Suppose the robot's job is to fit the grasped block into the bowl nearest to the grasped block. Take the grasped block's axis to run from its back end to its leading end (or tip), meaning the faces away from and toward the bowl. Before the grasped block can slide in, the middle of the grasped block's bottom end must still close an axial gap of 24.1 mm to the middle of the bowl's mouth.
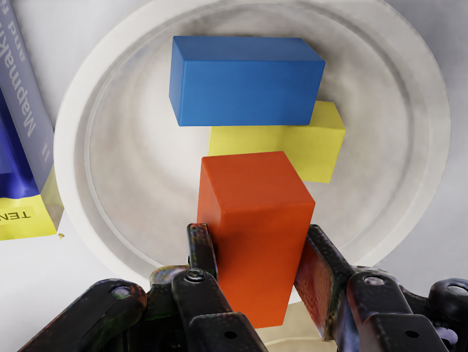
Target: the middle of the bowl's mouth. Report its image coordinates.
(247, 178)
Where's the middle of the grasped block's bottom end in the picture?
(233, 219)
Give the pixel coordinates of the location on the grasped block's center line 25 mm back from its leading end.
(253, 267)
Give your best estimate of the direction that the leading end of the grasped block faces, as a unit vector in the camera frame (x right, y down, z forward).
[-0.16, -0.65, 0.74]
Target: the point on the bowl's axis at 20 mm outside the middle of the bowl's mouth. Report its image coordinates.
(252, 206)
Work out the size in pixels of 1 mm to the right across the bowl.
2.5
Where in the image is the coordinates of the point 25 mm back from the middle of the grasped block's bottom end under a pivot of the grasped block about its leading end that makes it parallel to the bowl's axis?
(239, 264)
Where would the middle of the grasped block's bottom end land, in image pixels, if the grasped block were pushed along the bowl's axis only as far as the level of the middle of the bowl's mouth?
(229, 184)
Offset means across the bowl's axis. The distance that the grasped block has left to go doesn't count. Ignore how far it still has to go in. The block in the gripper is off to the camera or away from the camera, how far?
Away from the camera, 1.5 mm.
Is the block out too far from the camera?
Yes
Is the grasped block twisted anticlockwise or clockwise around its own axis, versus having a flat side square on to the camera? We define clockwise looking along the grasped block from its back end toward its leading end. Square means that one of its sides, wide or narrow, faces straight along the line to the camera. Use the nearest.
clockwise
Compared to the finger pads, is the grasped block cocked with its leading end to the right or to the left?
left
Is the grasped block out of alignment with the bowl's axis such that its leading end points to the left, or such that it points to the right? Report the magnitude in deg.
left, 10°
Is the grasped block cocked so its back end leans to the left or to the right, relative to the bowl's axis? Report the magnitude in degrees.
right, 10°
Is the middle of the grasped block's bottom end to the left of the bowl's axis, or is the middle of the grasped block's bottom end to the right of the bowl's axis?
left
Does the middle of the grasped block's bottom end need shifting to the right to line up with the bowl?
yes
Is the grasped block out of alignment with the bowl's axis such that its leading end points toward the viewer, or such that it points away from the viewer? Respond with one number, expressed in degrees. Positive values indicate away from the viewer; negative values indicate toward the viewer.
-6
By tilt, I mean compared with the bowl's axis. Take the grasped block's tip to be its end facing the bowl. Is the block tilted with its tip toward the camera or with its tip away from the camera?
It's tilted 6° with its tip toward the camera.
